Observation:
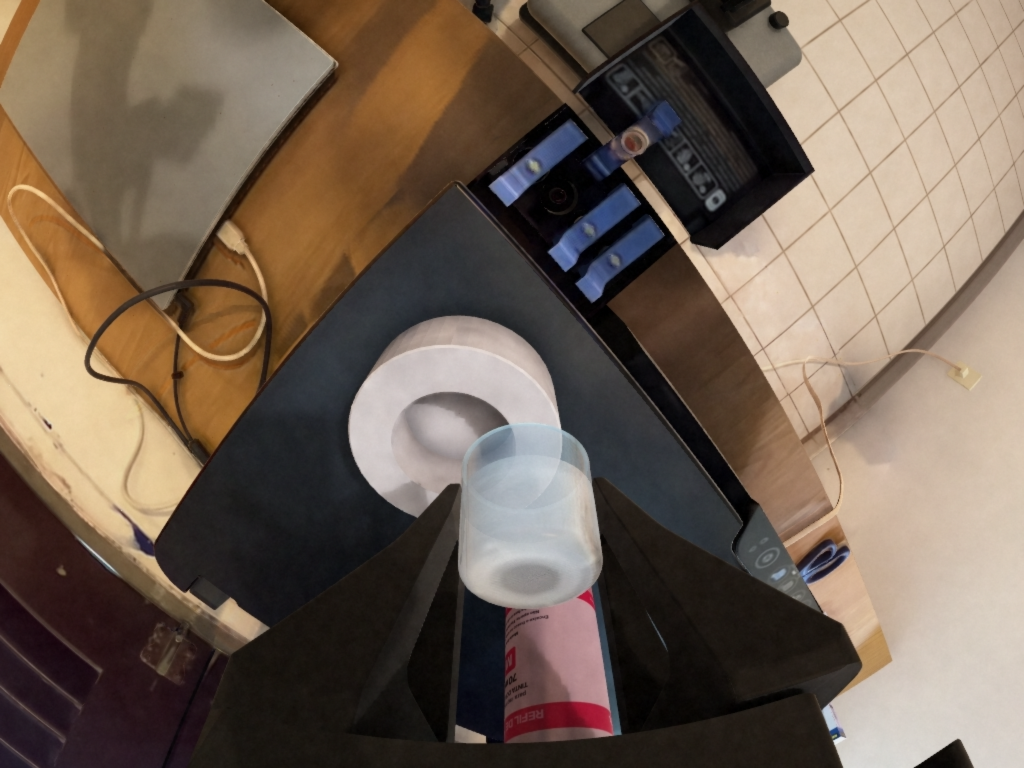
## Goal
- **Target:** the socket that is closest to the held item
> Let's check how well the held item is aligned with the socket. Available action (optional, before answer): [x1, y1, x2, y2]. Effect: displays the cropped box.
[380, 260, 800, 680]
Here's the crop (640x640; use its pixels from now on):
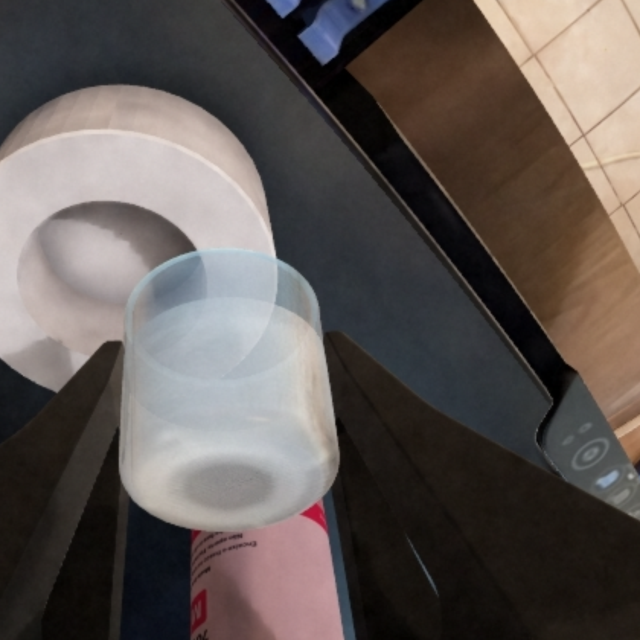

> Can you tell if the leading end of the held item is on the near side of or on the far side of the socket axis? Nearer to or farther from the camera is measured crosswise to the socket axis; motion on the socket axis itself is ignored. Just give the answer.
Near side

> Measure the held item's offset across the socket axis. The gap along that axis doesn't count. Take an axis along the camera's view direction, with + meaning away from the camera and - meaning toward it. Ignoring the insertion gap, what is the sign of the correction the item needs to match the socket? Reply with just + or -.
+

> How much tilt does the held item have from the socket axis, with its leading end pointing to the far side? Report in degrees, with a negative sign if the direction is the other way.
-7

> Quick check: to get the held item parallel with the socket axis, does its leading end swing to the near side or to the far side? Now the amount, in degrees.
Far side, 7 deg

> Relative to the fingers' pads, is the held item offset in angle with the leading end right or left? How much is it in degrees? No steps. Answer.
0 deg

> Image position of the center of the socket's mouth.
(110, 286)

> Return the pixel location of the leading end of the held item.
(222, 322)

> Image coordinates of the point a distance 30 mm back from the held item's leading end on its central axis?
(229, 458)

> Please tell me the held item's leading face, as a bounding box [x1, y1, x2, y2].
[124, 245, 318, 384]

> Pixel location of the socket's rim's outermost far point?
(109, 359)

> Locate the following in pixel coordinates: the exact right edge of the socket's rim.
(207, 293)

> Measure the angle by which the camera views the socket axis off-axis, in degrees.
35 deg

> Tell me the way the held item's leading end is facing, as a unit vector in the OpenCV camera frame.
[-0.01, -0.56, 0.83]

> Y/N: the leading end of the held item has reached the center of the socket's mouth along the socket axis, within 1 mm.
No

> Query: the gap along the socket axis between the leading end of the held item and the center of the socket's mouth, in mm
14 mm

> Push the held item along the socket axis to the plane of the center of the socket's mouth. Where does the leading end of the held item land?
(220, 279)

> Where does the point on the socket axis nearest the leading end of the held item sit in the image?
(102, 328)

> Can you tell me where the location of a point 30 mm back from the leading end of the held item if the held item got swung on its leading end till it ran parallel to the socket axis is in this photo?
(227, 442)
